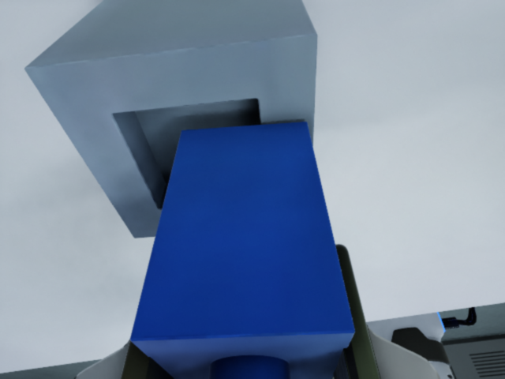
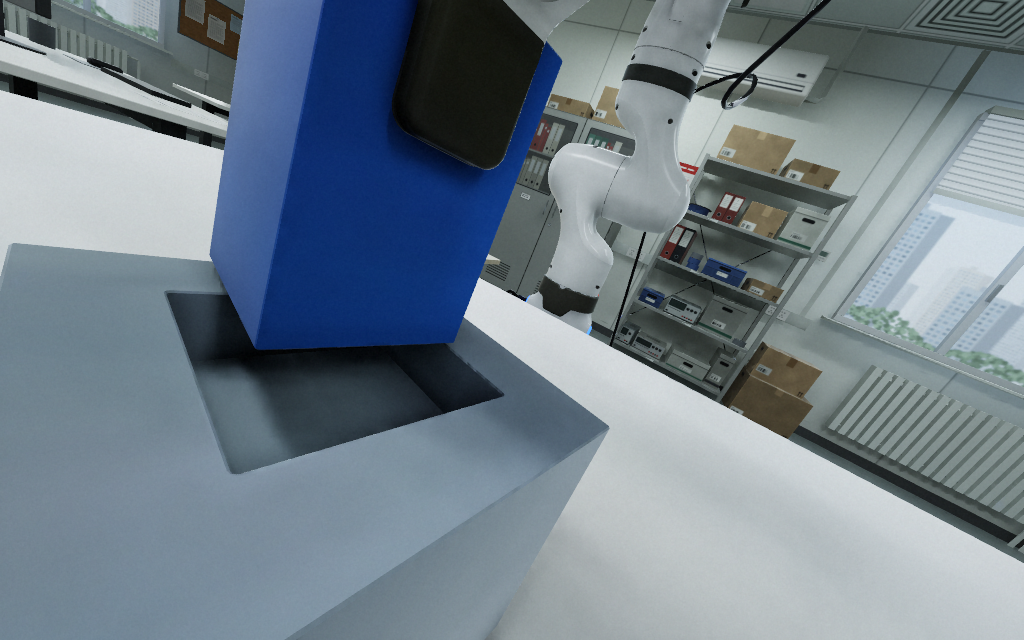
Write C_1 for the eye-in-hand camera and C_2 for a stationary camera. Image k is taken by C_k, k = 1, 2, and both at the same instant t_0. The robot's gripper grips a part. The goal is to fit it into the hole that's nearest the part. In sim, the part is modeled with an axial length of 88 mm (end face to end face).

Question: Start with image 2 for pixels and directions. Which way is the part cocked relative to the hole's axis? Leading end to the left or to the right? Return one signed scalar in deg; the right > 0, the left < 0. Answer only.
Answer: -1
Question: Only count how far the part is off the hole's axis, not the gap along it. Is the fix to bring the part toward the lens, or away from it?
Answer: Toward the lens, 18.8 mm.
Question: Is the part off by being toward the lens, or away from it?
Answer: Away from the lens, 18.8 mm.
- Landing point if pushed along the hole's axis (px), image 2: [336, 308]
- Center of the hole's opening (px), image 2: [349, 347]
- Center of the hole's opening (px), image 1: [200, 163]
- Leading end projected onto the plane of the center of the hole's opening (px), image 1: [248, 168]
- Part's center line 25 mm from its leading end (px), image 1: [249, 221]
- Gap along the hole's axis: 1.9 mm
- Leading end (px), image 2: [338, 301]
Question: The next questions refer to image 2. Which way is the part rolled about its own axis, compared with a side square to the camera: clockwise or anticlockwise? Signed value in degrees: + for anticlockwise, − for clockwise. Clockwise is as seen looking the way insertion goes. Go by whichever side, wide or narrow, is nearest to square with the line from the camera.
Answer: 26
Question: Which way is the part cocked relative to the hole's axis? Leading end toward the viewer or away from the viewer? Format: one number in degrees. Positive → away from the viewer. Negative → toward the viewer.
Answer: 0
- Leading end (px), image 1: [248, 171]
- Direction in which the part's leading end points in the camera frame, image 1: [-0.01, -0.73, 0.68]
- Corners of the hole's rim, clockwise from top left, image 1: [110, 113], [258, 97], [269, 200], [159, 210]
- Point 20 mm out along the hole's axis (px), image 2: [372, 261]
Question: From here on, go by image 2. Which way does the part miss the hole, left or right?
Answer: left
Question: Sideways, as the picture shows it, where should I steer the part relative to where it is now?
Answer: Further right
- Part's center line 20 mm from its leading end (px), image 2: [358, 227]
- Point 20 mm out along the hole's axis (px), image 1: [194, 200]
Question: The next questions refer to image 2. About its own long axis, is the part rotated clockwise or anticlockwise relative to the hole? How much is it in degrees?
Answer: 2 degrees clockwise
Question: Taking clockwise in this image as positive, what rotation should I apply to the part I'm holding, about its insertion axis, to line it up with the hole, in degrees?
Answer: -2°
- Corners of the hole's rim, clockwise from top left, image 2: [163, 290], [393, 299], [505, 395], [230, 475]
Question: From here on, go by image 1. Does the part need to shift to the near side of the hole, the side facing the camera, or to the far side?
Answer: near
